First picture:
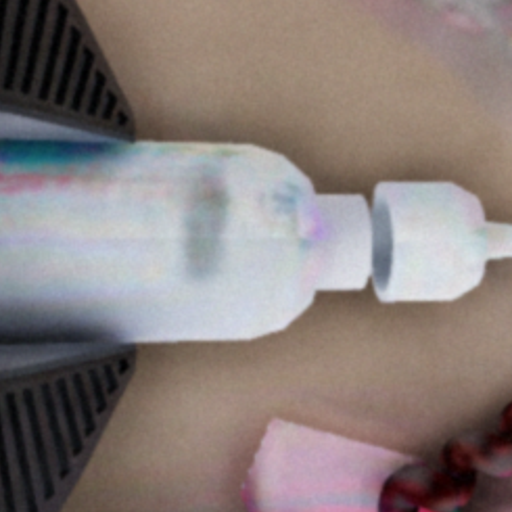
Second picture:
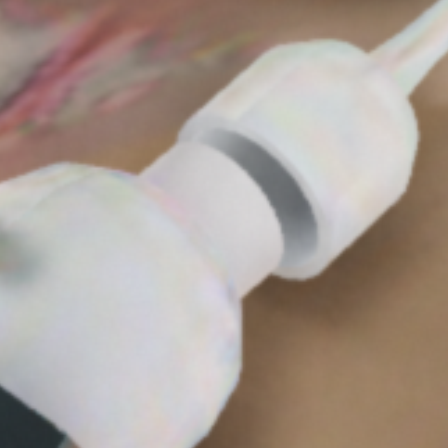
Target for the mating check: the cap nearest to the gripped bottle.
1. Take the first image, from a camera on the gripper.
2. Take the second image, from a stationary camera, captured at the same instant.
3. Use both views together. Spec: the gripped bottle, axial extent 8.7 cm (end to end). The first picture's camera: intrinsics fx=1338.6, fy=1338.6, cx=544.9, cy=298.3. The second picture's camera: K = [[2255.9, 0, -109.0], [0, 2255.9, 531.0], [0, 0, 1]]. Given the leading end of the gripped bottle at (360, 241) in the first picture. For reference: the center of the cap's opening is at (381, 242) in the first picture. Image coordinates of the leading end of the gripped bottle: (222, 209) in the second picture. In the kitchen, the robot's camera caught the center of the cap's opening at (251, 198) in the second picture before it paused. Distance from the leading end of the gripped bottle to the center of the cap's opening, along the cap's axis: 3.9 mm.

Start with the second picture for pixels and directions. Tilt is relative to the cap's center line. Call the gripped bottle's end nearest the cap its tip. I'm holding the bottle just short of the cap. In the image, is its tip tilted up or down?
Down

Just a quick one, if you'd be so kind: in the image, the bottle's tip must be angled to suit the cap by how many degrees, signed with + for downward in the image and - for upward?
-2°

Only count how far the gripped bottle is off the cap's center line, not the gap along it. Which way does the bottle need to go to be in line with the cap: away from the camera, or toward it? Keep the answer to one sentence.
It needs to go away from the camera.

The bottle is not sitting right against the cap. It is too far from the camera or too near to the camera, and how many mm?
Too near to the camera, by 1.2 mm.
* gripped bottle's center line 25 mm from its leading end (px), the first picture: (204, 241)
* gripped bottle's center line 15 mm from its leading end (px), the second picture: (116, 298)
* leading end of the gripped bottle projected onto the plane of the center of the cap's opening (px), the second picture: (248, 186)
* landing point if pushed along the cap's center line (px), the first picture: (383, 241)

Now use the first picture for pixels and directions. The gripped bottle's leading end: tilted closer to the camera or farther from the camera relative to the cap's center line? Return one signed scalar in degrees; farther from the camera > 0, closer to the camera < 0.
+2

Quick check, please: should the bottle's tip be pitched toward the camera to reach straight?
Yes
